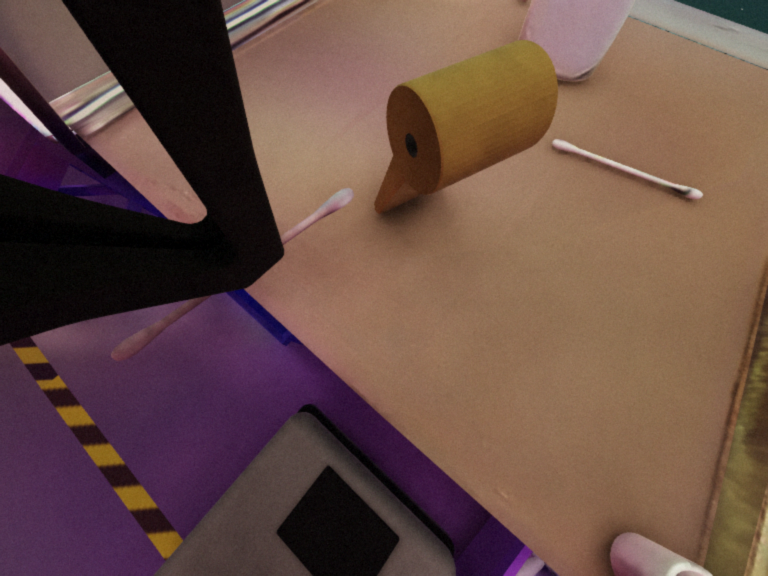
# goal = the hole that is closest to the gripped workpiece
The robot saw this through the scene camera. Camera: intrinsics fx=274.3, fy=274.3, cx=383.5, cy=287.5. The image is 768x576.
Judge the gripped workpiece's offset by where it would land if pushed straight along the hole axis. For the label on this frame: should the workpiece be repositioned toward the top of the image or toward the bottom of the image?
Top
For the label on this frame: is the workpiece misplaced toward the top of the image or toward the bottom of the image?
Bottom
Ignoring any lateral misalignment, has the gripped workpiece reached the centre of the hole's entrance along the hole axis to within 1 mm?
no
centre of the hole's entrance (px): [411, 145]
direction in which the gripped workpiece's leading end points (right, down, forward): [0.77, -0.61, 0.16]
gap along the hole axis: 17.6 mm
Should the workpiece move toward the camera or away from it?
toward
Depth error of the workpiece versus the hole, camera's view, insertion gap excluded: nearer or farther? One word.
farther
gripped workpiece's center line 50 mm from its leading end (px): [197, 300]
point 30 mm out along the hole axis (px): [306, 189]
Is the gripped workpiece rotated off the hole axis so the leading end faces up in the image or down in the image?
up
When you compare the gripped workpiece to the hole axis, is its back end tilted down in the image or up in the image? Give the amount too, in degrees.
down, 10.3°
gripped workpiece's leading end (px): [353, 190]
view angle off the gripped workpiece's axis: 74.2°
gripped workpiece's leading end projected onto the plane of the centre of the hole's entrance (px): [406, 167]
